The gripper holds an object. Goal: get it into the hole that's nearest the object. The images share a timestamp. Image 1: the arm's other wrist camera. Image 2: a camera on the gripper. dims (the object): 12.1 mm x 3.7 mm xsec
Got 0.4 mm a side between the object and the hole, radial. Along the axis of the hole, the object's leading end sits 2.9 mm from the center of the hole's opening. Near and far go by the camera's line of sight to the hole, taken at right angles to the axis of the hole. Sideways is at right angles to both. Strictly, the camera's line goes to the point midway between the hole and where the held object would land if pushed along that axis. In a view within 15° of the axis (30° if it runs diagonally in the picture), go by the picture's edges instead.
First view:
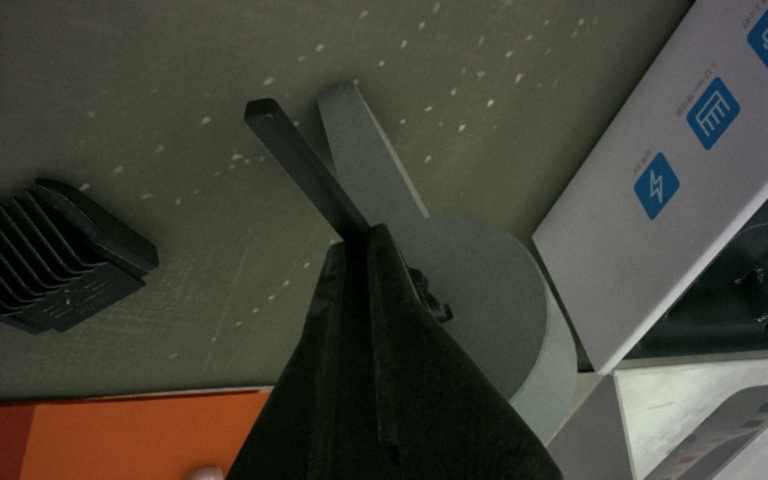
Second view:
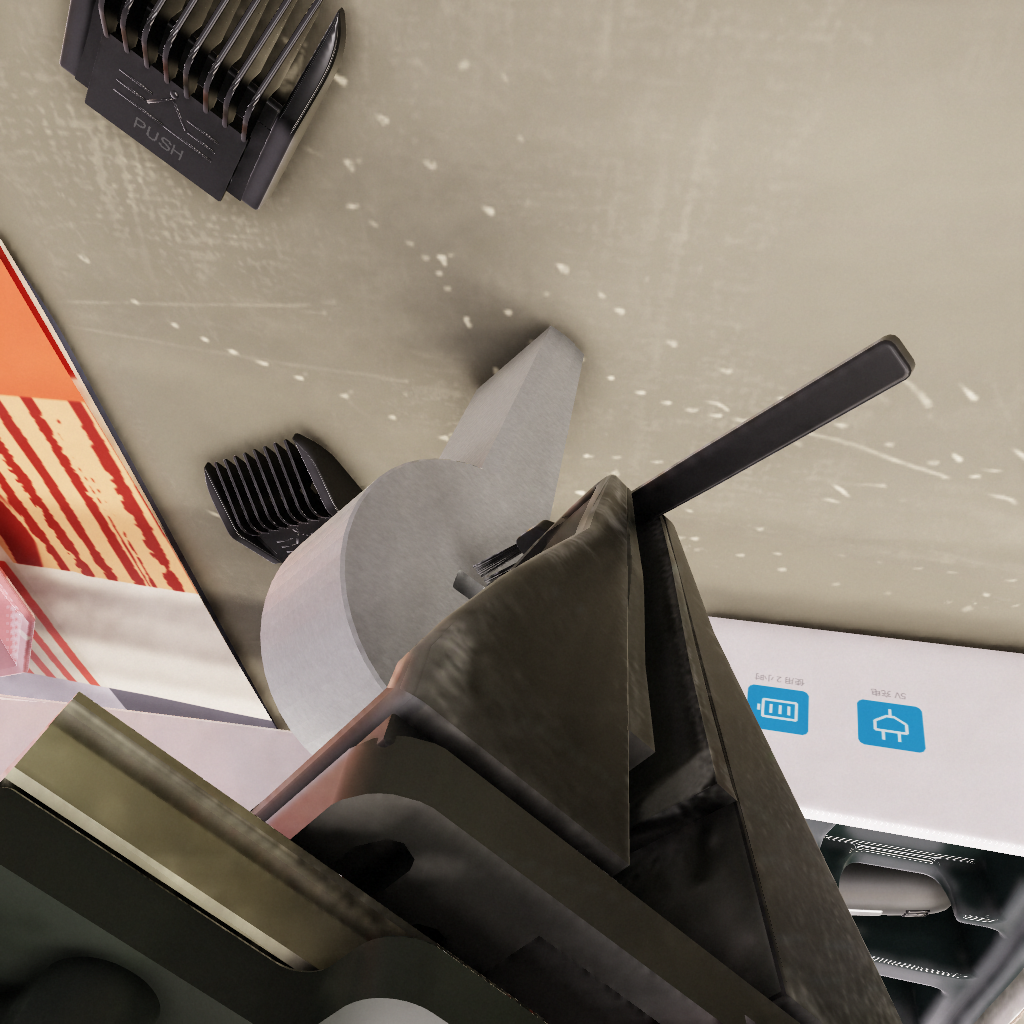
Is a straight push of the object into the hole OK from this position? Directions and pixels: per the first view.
No. Twist the object 24.1° counterclockwise, as seen from its back end. Then guide it straight in.
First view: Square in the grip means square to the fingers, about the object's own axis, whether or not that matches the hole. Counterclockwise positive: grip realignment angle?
+16.8°
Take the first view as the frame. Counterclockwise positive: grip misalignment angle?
-16.8°
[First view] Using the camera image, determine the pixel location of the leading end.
(422, 316)
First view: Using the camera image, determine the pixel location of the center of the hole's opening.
(425, 322)
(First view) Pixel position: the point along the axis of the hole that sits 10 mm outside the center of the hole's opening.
(411, 303)
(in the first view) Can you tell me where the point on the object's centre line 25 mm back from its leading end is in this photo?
(383, 266)
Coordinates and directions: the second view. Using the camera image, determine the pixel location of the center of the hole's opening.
(482, 597)
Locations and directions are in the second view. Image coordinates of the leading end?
(493, 592)
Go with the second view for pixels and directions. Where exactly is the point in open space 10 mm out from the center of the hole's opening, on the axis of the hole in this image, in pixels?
(516, 577)
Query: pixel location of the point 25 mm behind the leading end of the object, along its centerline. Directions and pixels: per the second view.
(586, 537)
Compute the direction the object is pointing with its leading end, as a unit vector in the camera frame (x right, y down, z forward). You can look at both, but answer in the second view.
[-0.61, 0.41, 0.67]
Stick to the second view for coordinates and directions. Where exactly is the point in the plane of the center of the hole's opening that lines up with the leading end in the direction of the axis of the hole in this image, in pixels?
(483, 597)
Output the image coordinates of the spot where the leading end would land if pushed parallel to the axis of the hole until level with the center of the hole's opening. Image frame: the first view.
(426, 321)
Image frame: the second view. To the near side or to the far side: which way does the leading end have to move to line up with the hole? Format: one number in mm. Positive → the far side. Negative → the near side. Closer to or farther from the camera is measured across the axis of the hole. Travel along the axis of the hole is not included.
-0.2
